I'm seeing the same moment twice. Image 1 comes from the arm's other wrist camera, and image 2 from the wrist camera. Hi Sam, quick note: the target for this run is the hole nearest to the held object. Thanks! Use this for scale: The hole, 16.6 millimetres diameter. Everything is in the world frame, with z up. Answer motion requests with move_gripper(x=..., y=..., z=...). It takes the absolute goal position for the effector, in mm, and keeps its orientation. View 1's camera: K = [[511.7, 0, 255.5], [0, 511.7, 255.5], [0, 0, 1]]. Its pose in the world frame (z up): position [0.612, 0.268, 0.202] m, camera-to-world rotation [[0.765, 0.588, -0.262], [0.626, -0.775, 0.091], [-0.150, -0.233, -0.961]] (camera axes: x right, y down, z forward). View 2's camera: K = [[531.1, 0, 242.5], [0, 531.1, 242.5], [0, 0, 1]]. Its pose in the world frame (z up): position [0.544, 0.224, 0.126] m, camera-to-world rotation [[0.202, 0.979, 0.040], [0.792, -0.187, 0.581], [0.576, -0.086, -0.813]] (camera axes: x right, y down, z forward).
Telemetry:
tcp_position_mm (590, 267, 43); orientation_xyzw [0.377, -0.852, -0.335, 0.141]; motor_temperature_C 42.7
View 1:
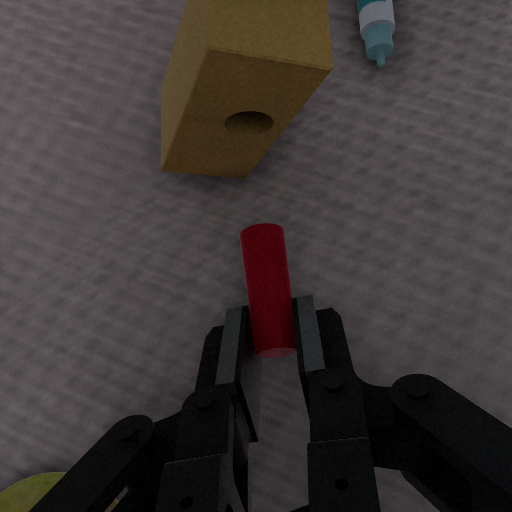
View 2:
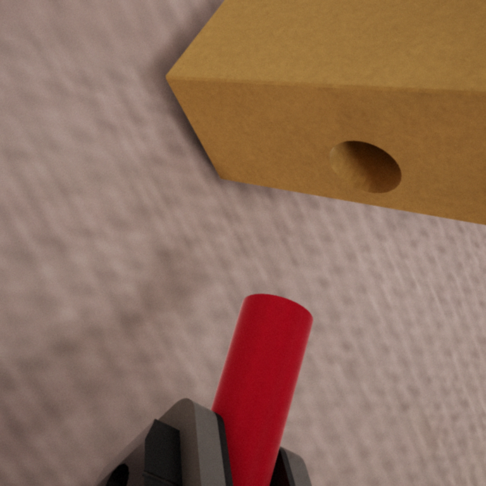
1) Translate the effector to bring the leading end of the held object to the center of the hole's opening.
move_gripper(x=564, y=293, z=50)
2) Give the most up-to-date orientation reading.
[0.377, -0.852, -0.335, 0.141]
